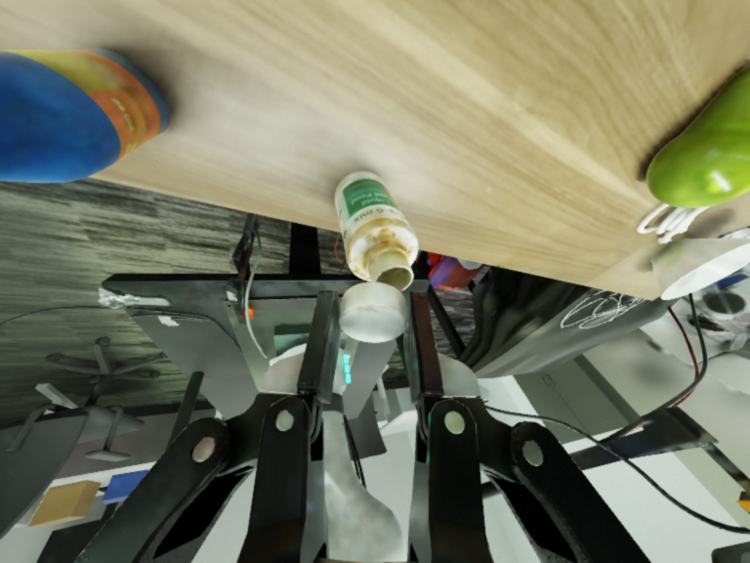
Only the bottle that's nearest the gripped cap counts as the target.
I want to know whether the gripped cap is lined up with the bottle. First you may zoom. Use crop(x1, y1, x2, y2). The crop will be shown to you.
crop(250, 220, 420, 390)
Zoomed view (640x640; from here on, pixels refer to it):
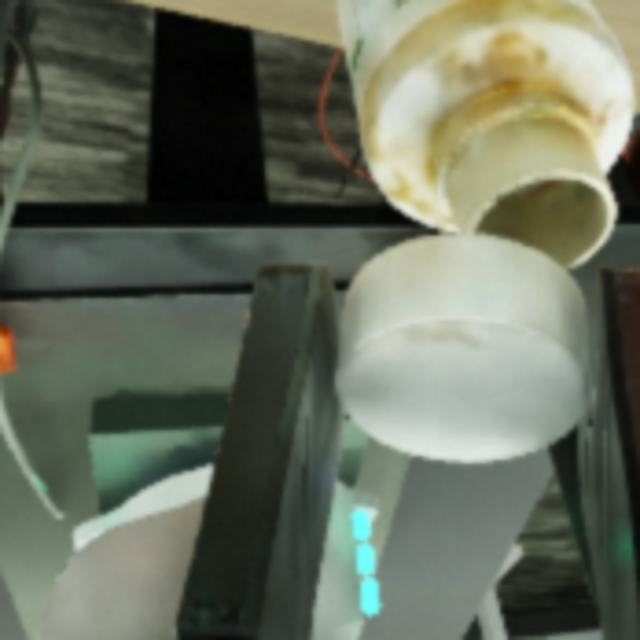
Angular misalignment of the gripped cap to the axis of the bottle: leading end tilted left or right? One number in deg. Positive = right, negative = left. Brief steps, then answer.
Leading end at (465, 314)
10 mm back along its center line: (462, 389)
If it were straight, that would be at (486, 388)
The difference has a component of 23.3 px left
At about 9.56 px/mm, that's 23.3 / 9.56 = 2.4 mm
Its back end leans asin(2.4 / 10) = 14° that way, so its leading end points right
Answer: 14
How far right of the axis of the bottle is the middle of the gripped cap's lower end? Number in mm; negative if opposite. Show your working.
Leading end at (465, 314), bottle at (542, 231)
Gap along the axis ≈ 17.1 mm
Pushed straight on, it lands at (434, 210)
Its miss has a component of 94.0 px left
Scale that way ≈ 7.64 px/mm
Offset = 94.0 / 7.64 = 12.3 mm
Answer: -12.3
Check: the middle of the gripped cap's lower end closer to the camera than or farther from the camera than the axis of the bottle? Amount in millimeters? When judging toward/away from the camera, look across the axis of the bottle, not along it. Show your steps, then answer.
Leading end at (465, 314), bottle at (542, 231)
Gap along the axis ≈ 17.1 mm
Pushed straight on, it lands at (434, 210)
Its miss has a component of 55.6 px closer to the camera
Scale that way ≈ 5.12 px/mm
Offset = 55.6 / 5.12 = 10.9 mm
Answer: Closer, 10.9 mm
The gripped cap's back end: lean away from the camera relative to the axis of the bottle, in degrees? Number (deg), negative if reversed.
-5
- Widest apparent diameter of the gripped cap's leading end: 241 px
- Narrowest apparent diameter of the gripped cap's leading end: 152 px
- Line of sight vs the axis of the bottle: 50°
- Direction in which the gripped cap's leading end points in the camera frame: [0.03, -0.71, 0.70]
